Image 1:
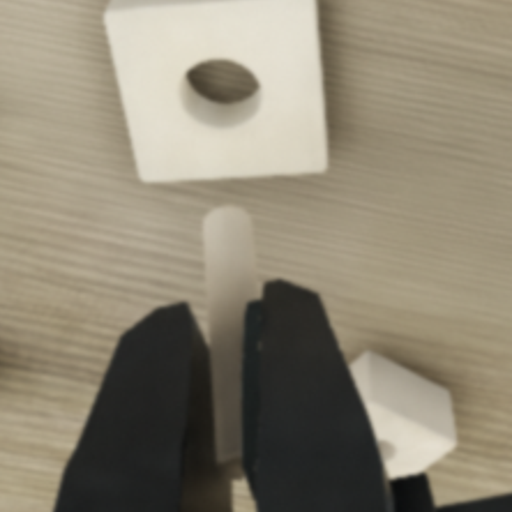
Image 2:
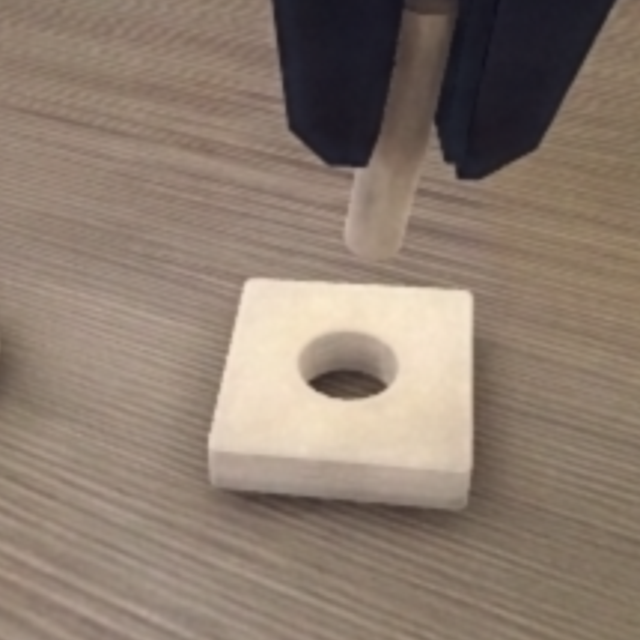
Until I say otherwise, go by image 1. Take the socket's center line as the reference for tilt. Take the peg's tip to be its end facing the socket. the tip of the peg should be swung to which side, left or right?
right

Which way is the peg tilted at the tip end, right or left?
Left

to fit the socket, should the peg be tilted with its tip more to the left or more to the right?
right

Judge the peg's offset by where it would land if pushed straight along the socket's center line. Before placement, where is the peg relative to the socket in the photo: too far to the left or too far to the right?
It's too far to the right.

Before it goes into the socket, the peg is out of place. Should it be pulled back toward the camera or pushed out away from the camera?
Pulled back

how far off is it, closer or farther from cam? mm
farther, 5.5 mm

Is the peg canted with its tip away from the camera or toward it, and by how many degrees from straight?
Tip toward the camera, 9°

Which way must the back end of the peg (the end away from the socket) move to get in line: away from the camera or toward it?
Toward it

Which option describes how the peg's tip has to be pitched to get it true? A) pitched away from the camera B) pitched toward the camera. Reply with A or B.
A
